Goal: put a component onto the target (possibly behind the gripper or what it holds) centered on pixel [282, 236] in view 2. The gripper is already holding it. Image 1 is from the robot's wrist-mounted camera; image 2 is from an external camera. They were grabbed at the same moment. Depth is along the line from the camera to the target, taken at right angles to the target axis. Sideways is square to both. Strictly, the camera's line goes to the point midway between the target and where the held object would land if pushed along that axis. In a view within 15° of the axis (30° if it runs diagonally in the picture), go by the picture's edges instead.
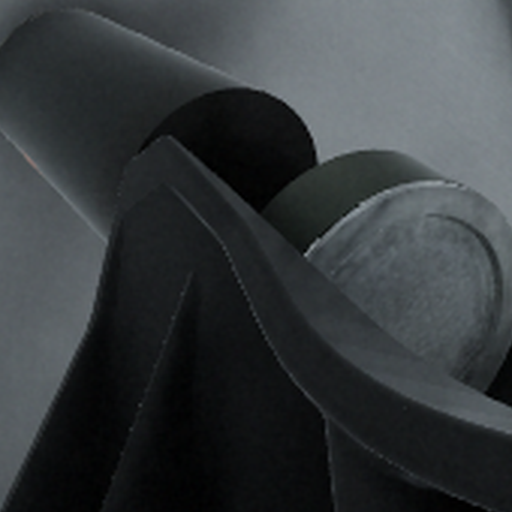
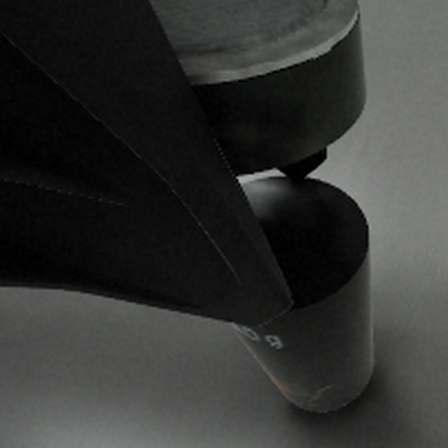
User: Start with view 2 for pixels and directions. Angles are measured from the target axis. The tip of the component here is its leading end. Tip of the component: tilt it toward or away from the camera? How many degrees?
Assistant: Away, 3.6°
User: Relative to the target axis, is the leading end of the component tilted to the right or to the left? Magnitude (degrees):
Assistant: 1.7° right
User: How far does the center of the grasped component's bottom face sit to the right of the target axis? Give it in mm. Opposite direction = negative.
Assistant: +0.3
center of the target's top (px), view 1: (225, 198)
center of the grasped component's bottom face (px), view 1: (350, 285)
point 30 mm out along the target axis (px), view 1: (323, 268)
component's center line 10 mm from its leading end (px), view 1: (392, 321)
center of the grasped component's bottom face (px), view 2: (233, 90)
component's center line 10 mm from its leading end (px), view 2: (206, 17)
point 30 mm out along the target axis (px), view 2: (243, 125)
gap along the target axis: 36.3 mm
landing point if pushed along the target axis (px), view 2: (283, 236)
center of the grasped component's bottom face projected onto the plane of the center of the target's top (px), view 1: (226, 196)
